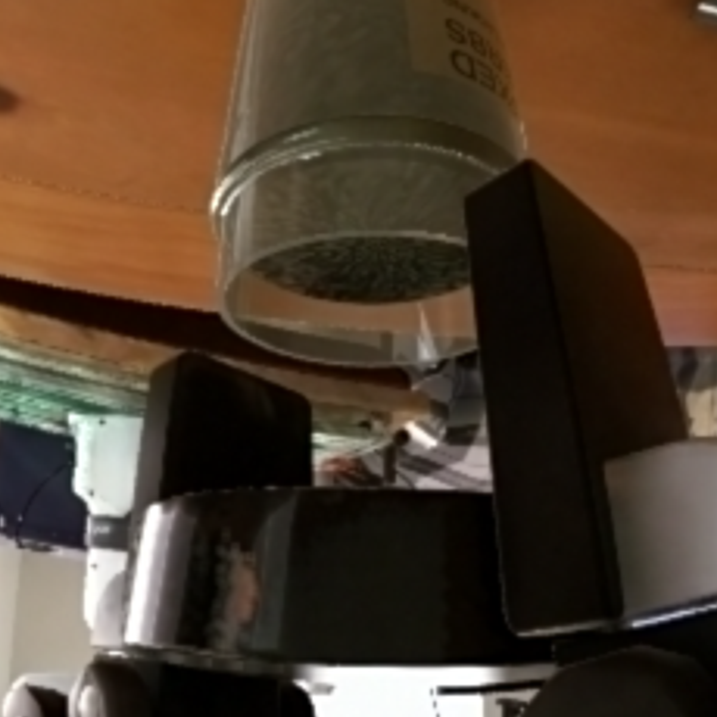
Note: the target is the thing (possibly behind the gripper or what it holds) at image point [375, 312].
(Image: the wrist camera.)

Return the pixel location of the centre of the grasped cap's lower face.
(380, 554)
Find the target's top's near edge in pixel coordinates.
(374, 229)
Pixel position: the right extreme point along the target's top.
(535, 306)
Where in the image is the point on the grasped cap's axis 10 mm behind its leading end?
(376, 655)
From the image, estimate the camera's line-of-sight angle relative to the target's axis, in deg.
66
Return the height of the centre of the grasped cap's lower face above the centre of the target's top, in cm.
3.1
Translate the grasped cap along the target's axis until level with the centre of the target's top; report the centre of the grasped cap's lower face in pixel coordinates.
(375, 271)
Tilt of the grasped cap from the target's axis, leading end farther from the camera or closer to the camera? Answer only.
farther
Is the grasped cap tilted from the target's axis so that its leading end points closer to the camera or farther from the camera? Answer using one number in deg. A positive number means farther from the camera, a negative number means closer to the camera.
8
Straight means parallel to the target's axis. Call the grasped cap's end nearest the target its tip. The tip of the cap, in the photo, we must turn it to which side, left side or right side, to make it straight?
left
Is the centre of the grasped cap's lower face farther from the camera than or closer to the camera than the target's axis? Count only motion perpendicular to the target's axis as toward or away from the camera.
closer
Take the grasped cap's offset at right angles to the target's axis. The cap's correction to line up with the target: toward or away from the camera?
Away
